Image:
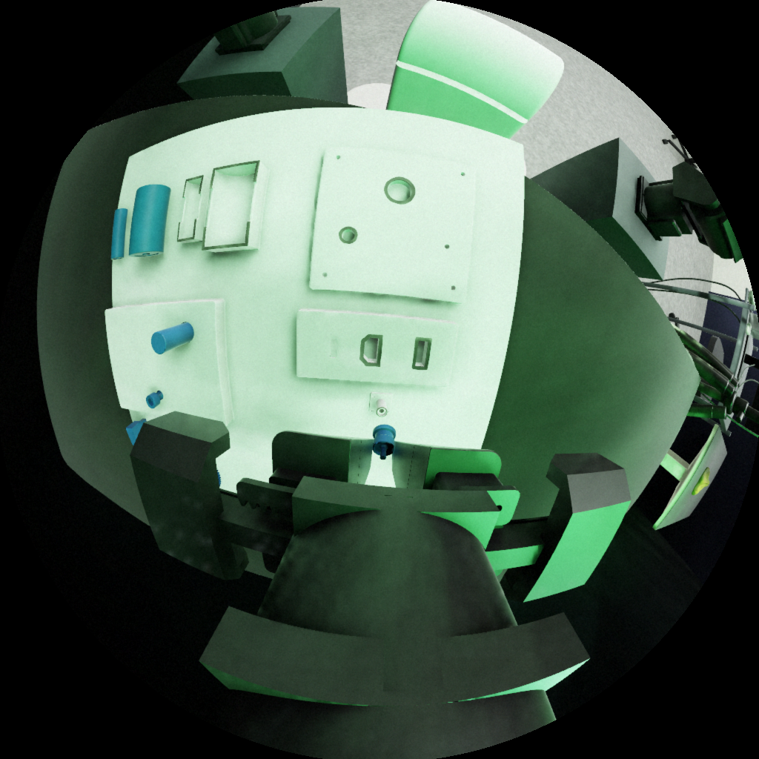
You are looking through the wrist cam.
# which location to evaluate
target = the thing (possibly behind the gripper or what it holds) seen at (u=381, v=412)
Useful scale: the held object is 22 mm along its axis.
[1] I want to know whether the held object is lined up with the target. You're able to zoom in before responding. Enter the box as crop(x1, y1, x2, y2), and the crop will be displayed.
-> crop(320, 380, 420, 480)
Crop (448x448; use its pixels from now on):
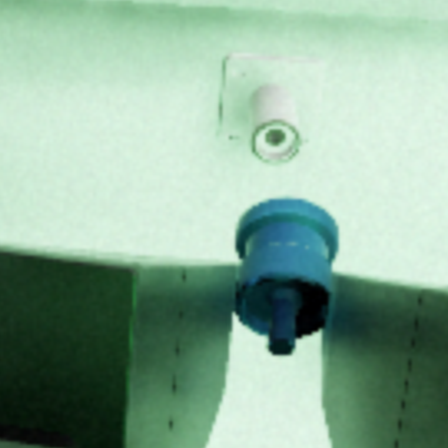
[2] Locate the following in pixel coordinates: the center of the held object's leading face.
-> (287, 231)
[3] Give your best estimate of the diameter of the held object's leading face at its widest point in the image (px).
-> 103 px
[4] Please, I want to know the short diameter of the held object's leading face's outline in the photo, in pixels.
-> 72 px
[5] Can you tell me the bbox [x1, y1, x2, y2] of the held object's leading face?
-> [236, 194, 339, 266]
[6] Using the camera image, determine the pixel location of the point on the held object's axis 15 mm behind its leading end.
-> (283, 309)
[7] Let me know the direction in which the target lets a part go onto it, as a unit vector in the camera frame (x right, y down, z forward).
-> [-0.05, -0.34, 0.94]
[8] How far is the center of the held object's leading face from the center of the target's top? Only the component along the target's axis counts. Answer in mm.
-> 31.5 mm
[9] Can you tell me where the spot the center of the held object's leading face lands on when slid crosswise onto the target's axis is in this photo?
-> (289, 242)
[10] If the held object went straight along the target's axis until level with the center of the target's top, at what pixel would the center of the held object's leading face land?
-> (274, 133)
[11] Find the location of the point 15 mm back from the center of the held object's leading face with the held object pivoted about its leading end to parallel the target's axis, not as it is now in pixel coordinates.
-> (295, 290)
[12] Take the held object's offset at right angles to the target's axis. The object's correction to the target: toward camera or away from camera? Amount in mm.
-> Away from camera, 1.9 mm.
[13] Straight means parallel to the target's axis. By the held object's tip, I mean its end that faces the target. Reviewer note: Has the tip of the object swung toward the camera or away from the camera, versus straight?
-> The tip has swung 12° toward the camera.
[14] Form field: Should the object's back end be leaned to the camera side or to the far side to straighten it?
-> The back end should be leaned 12° to the camera side.
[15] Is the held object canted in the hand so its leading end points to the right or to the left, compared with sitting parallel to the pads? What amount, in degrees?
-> left, 1°
